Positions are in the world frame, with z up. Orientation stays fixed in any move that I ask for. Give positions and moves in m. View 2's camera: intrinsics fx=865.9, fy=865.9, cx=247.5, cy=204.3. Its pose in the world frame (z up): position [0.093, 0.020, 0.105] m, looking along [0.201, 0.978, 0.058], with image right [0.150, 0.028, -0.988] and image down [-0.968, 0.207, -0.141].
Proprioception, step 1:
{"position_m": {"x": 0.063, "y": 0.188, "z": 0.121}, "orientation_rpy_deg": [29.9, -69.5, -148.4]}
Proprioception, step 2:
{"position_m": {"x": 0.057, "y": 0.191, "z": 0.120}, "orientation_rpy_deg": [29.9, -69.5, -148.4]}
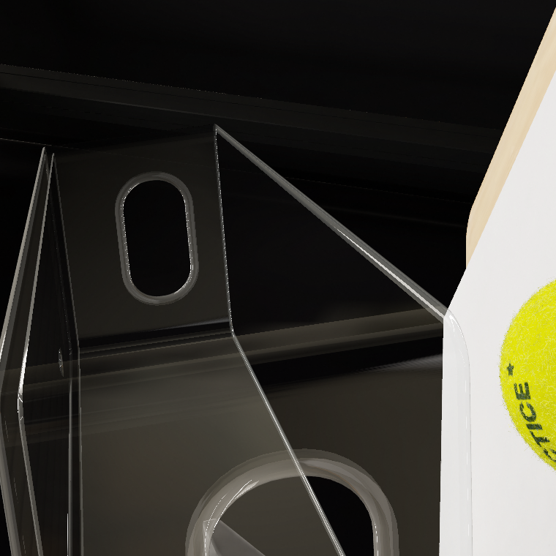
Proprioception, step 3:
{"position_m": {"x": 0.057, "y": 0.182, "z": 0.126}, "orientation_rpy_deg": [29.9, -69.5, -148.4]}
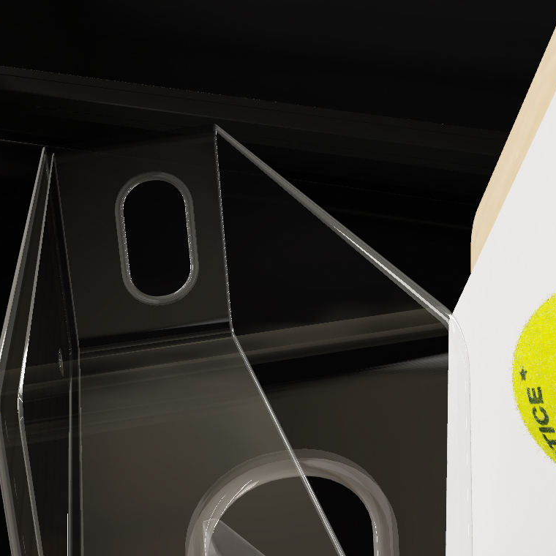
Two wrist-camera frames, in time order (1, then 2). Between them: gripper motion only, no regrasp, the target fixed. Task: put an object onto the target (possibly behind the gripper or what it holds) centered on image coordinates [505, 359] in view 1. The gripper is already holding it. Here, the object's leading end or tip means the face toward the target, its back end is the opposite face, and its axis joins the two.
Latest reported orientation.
[29.9, -69.5, -148.4]
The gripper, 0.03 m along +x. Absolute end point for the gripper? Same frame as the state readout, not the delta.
{"x": 0.087, "y": 0.182, "z": 0.126}
